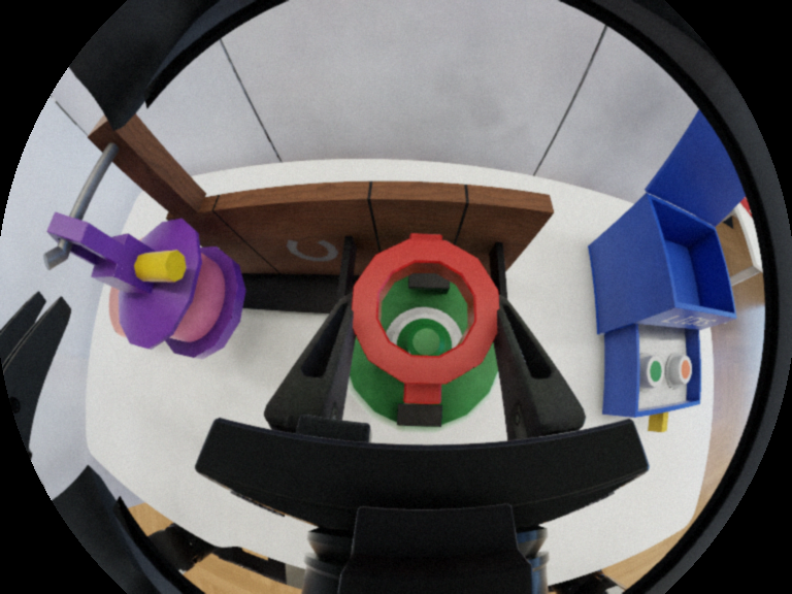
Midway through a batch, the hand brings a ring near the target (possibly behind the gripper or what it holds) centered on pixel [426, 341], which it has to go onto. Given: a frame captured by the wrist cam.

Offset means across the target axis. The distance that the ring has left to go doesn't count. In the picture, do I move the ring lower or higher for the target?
Move it lower in the picture.
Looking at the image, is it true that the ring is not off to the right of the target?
Yes
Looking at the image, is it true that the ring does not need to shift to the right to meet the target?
No
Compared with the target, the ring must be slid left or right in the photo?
Right
